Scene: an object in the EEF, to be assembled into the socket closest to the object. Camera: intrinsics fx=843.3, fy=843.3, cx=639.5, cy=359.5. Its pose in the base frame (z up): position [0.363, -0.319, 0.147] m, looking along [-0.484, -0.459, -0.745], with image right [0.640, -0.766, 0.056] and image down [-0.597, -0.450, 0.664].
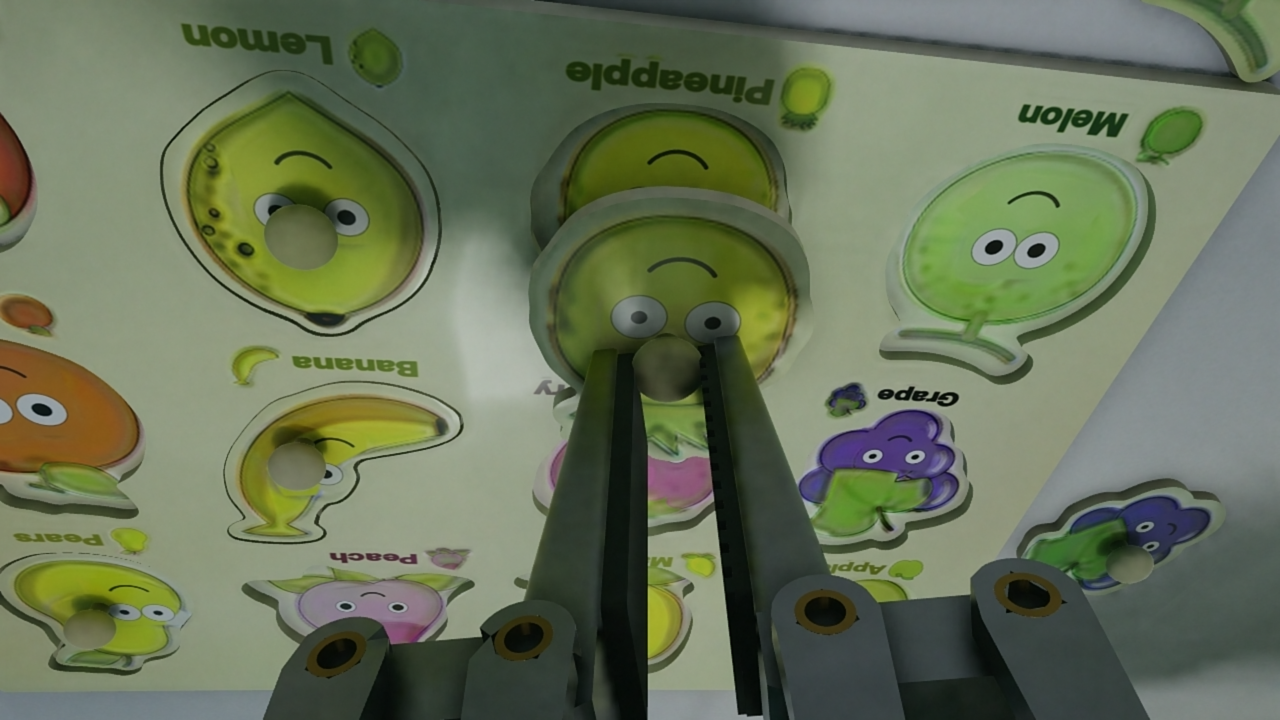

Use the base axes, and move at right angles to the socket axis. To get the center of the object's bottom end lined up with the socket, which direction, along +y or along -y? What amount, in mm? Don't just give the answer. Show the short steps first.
Move right ≈ -0.2 mm, along [0.73, -0.69, 0.00]
Move to the far side ≈ -2.3 mm, along [-0.69, -0.73, 0.00]
y: -0.2 × -0.69 + -2.3 × -0.73 = 1.8 mm
So: +y, 1.8 mm
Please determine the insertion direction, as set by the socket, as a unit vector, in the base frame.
[0.00, 0.00, -1.00]
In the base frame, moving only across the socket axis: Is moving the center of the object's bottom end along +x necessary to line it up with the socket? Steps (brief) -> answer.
Move right ≈ -0.2 mm, along [0.73, -0.69, 0.00]
Move to the far side ≈ -2.3 mm, along [-0.69, -0.73, 0.00]
x: -0.2 × 0.73 + -2.3 × -0.69 = 1.4 mm
So: Yes
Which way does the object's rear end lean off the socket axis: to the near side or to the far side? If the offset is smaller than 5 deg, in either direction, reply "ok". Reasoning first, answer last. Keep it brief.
If it were straight, the object would be seen about 40° from end-on
It's seen about 41° from end-on
Its rear end leans 41 - 40 = 1° to the far side, so its leading end points to the near side
So: ok
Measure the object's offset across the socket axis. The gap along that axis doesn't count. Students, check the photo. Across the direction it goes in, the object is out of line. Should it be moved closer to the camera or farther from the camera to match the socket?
Closer
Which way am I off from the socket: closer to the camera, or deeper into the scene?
Deeper into the scene.
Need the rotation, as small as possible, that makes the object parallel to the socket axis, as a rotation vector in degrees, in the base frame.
[1, 3, 0]
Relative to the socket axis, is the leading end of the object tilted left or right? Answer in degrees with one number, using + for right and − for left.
3
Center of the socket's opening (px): (657, 254)
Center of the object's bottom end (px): (668, 336)
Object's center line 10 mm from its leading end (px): (670, 374)
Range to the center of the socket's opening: 17.2 cm
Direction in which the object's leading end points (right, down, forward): [-0.01, -0.68, 0.73]
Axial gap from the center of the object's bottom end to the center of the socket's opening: 23.1 mm
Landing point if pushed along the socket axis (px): (659, 263)
